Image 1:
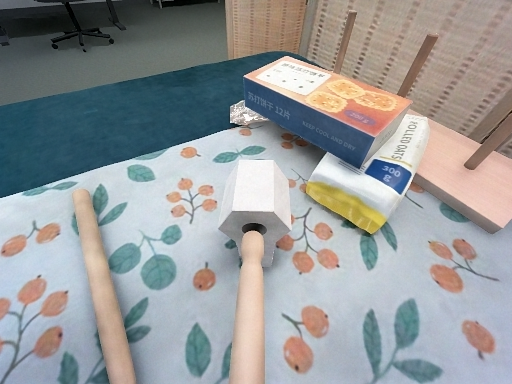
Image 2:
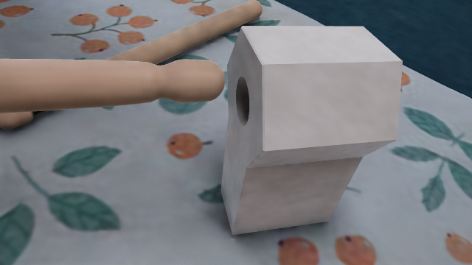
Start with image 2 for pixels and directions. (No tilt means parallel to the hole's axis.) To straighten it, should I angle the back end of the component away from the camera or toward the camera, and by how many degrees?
Away from the camera, 2 degrees
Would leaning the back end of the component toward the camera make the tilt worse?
Yes
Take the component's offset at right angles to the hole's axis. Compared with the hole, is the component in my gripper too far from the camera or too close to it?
It's too close to the camera.
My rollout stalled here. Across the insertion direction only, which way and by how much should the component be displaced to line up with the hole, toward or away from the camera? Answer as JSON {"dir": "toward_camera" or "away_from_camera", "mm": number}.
{"dir": "away_from_camera", "mm": 5.6}
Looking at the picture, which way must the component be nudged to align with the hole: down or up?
Down
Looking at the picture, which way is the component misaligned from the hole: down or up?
Up
